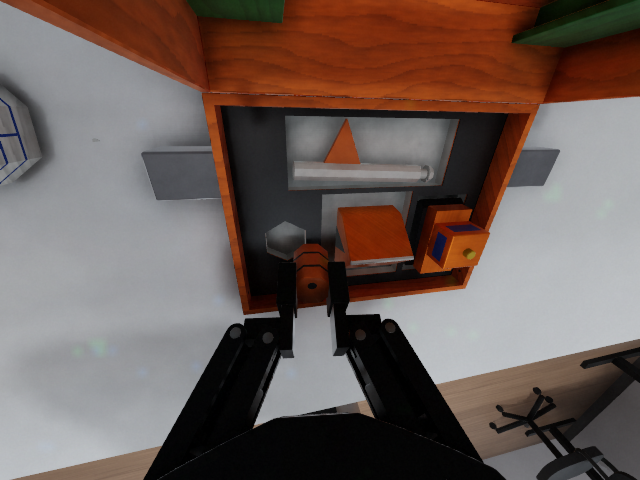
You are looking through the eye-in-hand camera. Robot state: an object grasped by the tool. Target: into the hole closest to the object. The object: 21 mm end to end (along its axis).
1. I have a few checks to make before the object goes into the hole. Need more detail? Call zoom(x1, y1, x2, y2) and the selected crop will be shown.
zoom(230, 180, 360, 310)
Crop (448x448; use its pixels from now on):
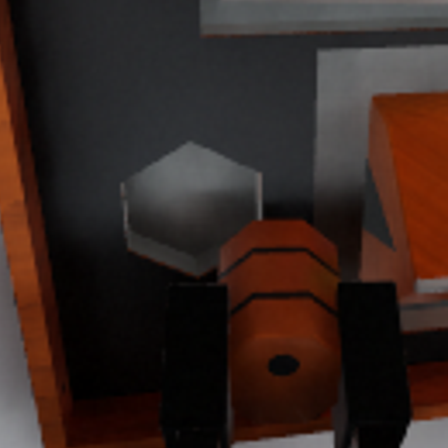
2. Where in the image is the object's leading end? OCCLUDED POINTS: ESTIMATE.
(277, 262)
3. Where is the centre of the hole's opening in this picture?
(194, 214)
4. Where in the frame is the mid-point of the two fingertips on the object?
(280, 299)
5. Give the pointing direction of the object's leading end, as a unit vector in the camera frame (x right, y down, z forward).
[-0.06, -0.59, 0.80]
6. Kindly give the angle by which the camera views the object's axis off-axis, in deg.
40°
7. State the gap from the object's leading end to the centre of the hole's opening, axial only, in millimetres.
4.1 mm
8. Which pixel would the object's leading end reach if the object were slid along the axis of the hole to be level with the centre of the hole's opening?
(273, 246)
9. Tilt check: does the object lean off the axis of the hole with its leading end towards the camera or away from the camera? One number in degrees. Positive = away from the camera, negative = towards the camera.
-7
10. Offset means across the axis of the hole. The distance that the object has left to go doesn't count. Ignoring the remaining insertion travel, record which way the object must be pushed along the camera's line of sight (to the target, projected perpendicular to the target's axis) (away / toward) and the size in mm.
Toward, 7.3 mm
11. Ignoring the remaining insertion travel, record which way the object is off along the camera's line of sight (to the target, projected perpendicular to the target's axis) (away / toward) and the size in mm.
Away, 7.3 mm
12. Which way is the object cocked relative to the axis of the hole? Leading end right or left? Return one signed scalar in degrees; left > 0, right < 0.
-8
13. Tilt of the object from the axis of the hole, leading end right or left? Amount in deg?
right, 8°
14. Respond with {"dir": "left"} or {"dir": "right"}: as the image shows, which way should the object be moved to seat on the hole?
{"dir": "left"}
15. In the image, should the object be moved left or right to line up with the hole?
Left
